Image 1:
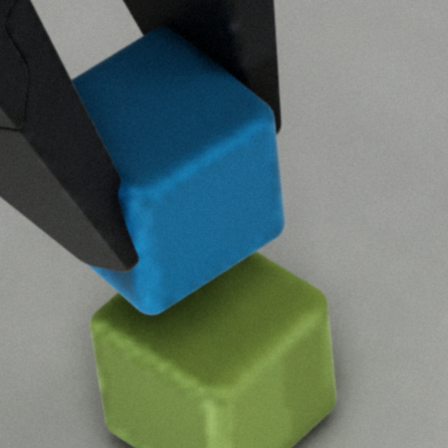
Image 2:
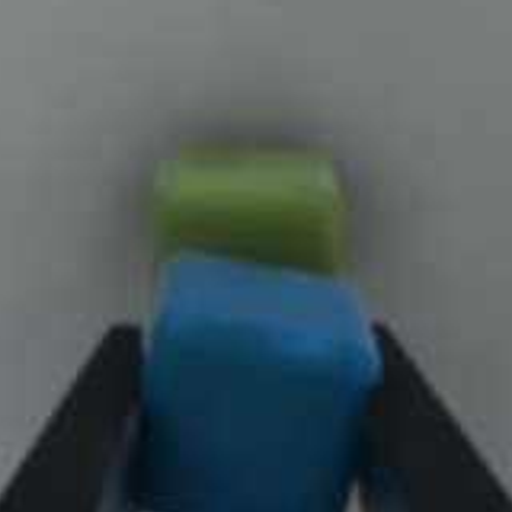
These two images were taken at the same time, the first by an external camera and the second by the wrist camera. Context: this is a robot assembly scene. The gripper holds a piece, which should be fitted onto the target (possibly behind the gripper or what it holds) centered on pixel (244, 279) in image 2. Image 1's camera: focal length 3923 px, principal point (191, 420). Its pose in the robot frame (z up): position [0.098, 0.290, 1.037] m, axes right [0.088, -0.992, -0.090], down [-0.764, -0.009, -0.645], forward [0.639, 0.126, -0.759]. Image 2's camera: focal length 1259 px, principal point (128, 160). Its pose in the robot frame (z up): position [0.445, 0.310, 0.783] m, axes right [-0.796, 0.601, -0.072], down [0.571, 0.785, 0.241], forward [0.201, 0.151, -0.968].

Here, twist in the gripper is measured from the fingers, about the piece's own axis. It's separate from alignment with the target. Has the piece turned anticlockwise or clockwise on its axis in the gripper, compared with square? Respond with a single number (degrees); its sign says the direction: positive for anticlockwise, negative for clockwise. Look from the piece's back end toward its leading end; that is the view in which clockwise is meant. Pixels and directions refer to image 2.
-12

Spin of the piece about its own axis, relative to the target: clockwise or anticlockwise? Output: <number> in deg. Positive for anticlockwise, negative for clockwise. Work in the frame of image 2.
-9

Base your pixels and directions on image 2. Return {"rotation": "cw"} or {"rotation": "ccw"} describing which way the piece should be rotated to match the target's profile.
{"rotation": "ccw"}

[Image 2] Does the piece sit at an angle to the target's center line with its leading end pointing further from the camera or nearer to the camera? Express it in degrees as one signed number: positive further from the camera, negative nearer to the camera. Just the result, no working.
0

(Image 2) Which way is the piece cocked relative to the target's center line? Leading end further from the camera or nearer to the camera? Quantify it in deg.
0°

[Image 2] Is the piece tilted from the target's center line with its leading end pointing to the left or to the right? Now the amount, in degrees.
0°

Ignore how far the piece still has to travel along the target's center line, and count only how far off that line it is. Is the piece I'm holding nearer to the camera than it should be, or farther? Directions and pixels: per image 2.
It's farther than it should be.

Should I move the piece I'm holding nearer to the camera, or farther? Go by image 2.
I should move it nearer.
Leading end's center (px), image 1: (166, 234)
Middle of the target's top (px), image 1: (206, 302)
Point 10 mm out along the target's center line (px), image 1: (200, 256)
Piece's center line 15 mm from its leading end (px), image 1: (156, 161)
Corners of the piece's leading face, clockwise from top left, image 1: (43, 232), (182, 145), (290, 236), (150, 326)
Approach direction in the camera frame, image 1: [0.09, 0.65, 0.76]
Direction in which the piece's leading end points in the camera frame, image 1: [0.09, 0.65, 0.75]
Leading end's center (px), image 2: (246, 350)
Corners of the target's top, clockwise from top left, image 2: (155, 192), (339, 196), (331, 363), (154, 358)
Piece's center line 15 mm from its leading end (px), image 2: (247, 397)
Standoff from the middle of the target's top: 10.6 mm
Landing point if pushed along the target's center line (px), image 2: (244, 321)
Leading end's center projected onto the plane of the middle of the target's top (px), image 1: (173, 283)

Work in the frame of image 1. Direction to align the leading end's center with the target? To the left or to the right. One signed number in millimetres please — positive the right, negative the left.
4.4

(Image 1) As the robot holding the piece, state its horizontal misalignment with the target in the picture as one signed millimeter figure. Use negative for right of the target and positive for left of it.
+4.4 mm
